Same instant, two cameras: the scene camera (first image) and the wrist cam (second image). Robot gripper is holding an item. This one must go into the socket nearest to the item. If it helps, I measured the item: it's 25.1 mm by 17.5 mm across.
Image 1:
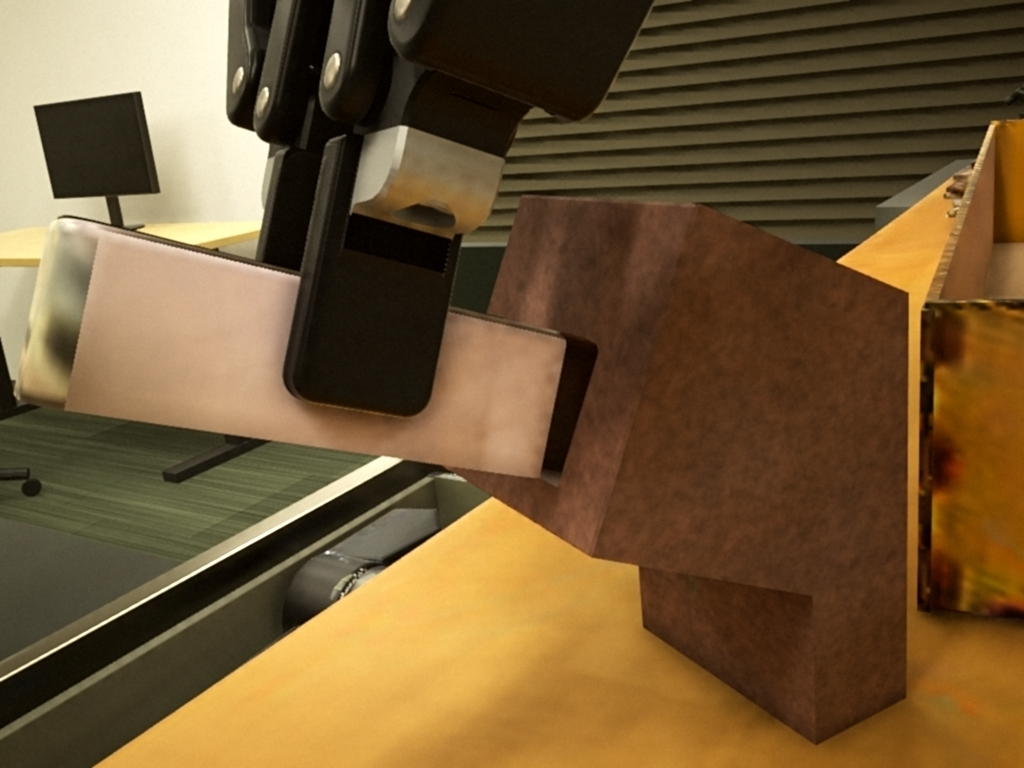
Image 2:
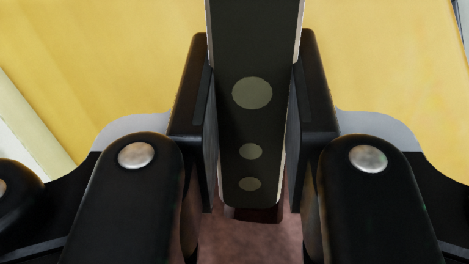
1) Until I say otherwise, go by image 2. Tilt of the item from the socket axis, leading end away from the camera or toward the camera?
Toward

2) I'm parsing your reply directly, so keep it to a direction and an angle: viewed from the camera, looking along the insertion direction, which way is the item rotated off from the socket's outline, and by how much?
counterclockwise 5°

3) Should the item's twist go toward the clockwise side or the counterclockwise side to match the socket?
clockwise

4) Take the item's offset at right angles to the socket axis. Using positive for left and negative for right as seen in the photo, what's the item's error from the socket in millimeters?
+2.2 mm

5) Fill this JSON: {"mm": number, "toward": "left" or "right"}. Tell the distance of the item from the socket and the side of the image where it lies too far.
{"mm": 2.2, "toward": "left"}

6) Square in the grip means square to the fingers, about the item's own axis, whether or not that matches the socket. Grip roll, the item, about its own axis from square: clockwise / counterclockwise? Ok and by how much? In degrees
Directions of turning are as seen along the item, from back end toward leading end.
0°

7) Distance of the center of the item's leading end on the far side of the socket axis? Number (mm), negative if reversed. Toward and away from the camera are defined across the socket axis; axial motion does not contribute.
+0.3

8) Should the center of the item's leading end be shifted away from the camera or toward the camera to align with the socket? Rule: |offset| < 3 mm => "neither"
neither
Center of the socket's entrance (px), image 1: (552, 404)
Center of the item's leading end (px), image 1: (537, 402)
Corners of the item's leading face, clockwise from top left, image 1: (529, 330), (574, 335), (546, 479), (503, 464)
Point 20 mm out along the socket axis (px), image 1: (455, 378)
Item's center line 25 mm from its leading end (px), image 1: (409, 377)
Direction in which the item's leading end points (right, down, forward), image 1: [0.84, 0.17, 0.51]
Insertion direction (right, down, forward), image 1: [0.83, 0.22, 0.51]
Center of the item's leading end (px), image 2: (249, 177)
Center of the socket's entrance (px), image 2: (256, 186)
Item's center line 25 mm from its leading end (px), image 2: (251, 118)
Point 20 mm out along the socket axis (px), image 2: (258, 146)
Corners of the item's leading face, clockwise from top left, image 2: (229, 148), (271, 149), (274, 211), (224, 209)
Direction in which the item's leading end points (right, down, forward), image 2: [0.02, 0.72, 0.69]
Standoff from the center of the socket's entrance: 4.4 mm
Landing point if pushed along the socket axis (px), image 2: (249, 185)
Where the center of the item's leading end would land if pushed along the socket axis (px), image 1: (558, 407)

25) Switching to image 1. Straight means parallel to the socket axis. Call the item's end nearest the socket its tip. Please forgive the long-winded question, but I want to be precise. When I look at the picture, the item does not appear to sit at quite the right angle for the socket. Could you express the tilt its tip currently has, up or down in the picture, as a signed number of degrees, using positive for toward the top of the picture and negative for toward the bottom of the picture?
+3°

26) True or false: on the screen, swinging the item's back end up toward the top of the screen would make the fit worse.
False
